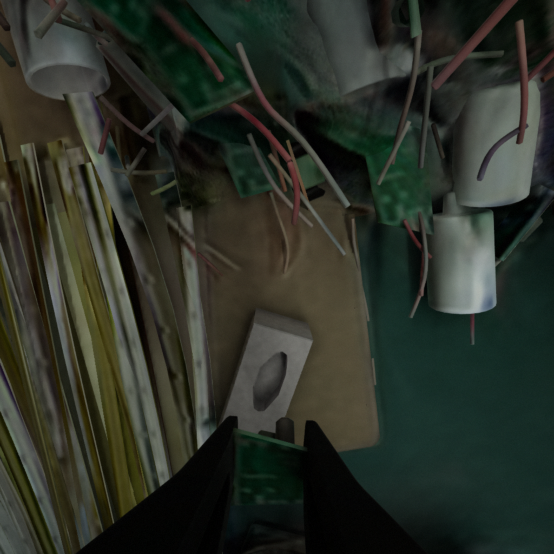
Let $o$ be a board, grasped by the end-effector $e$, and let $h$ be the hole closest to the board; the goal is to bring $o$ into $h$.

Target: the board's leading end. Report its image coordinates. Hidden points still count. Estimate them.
(269,441)
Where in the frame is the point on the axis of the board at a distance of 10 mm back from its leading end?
(270,472)
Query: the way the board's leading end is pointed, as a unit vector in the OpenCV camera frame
[-0.03, -0.51, 0.86]
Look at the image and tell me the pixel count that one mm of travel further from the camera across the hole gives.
2.0
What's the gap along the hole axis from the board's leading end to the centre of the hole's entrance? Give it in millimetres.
37.7 mm
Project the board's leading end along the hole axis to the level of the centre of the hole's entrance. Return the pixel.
(270,381)
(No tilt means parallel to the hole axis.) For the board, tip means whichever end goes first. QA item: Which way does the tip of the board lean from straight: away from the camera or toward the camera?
The tip leans 18° toward the camera.
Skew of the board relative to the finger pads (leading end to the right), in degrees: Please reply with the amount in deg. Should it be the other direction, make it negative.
-4
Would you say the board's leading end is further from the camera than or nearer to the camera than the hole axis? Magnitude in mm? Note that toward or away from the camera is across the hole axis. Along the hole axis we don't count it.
Nearer, 0.3 mm
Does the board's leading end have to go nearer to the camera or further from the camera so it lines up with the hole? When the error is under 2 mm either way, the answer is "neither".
neither
